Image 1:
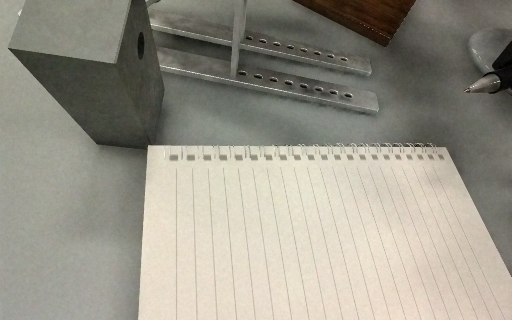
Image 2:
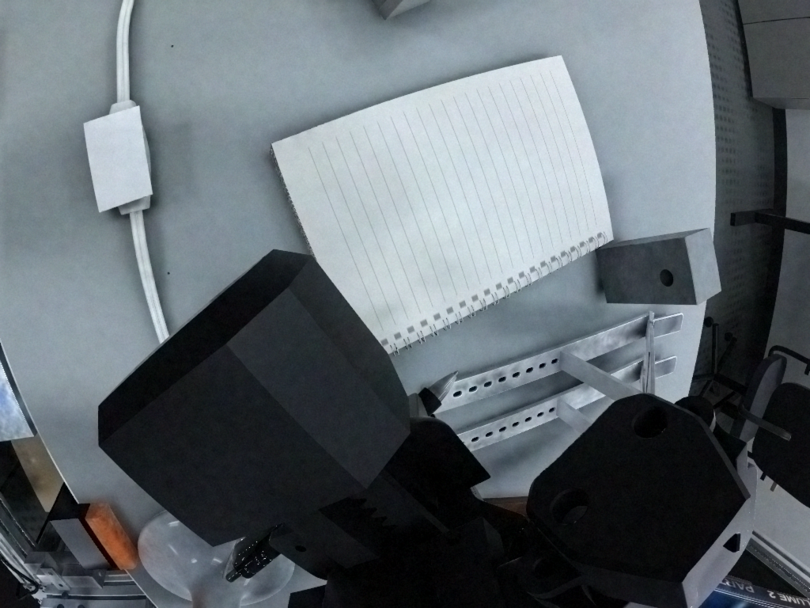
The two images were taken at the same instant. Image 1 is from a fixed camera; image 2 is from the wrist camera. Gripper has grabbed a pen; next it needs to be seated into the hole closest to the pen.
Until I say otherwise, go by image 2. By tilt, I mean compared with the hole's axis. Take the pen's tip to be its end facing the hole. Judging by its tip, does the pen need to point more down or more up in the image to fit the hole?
down
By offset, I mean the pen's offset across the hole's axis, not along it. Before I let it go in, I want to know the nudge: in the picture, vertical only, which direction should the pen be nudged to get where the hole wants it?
Up
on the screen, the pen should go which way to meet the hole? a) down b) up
b
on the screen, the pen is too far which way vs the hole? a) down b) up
a
